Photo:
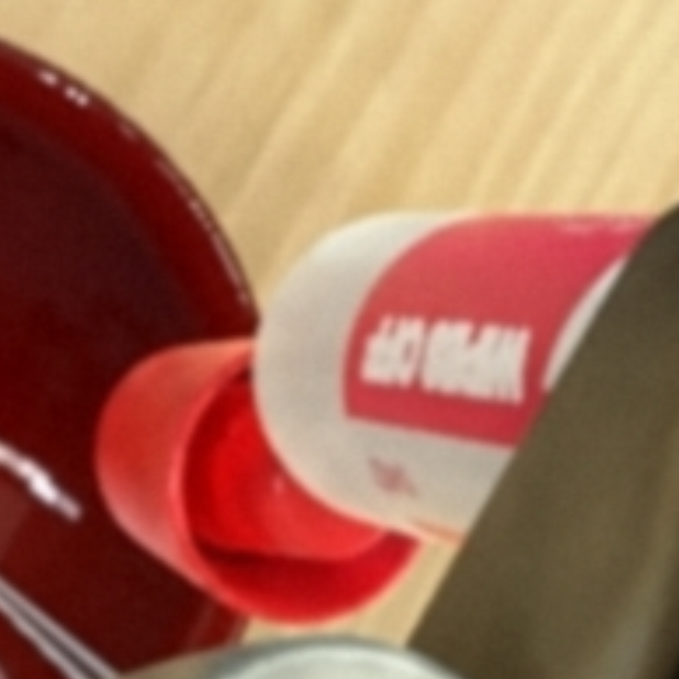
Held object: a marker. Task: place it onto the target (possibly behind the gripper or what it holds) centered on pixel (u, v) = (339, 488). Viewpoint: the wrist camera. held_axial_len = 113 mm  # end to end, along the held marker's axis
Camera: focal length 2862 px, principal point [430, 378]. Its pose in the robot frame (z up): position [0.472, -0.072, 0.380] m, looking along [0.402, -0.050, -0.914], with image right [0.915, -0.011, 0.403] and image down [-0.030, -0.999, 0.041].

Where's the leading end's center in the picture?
[397, 368]
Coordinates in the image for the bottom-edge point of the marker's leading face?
[373, 520]
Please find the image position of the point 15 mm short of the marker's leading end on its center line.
[487, 380]
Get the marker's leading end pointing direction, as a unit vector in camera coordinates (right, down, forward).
[-0.33, -0.05, 0.94]
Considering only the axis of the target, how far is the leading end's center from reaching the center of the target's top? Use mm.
12 mm
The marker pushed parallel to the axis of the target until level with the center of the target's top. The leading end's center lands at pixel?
[321, 360]
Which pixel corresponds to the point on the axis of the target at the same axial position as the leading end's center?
[416, 503]
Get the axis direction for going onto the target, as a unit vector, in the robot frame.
[0.00, 0.00, -1.00]
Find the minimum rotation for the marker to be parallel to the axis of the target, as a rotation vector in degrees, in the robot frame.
[0, 4, 0]
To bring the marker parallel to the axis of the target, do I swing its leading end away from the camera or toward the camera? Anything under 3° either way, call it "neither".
Toward
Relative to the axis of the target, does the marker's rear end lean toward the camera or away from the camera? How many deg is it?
Toward, 4°
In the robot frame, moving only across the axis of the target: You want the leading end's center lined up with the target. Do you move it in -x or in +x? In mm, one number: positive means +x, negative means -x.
1
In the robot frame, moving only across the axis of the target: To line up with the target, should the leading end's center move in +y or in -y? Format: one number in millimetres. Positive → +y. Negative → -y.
-8
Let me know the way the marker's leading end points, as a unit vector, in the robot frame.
[0.08, 0.00, -1.00]
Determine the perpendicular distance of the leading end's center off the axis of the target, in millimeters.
8 mm
